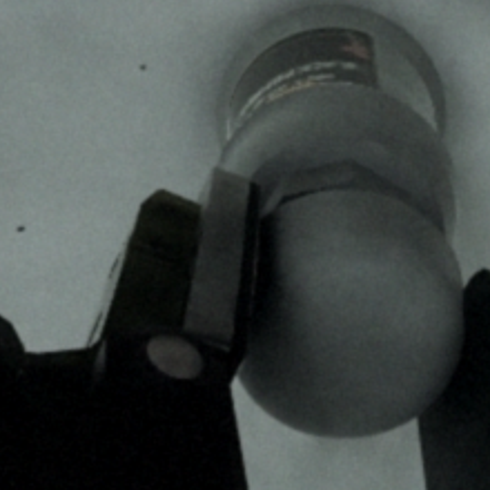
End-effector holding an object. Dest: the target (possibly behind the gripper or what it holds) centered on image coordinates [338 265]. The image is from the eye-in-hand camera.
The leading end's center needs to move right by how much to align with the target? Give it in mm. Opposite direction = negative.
-0.3
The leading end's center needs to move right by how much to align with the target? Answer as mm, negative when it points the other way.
-0.3
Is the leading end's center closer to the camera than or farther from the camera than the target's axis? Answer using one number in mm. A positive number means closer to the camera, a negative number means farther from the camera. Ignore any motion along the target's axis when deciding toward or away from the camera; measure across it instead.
-0.3
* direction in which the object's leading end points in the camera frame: [-0.04, -0.35, 0.94]
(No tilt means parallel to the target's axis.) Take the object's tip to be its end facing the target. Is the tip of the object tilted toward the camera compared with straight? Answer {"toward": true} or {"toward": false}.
{"toward": true}
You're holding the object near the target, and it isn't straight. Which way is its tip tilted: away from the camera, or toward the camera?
toward
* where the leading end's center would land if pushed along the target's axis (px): [340, 266]
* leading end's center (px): [342, 299]
